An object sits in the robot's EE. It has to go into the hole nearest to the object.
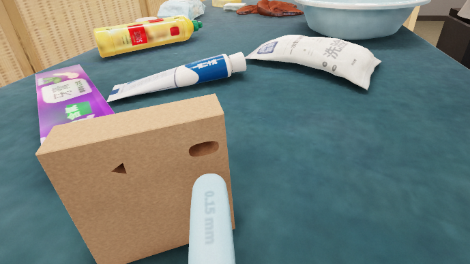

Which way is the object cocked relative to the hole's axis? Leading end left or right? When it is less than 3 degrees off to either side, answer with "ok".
Right
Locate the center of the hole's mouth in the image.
(204, 148)
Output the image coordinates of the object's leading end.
(209, 174)
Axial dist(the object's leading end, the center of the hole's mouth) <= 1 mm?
No
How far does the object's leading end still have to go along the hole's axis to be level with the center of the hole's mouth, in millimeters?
16 mm
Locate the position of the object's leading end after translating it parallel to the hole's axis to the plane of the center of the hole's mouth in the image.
(203, 149)
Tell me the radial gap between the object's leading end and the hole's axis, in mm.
1 mm
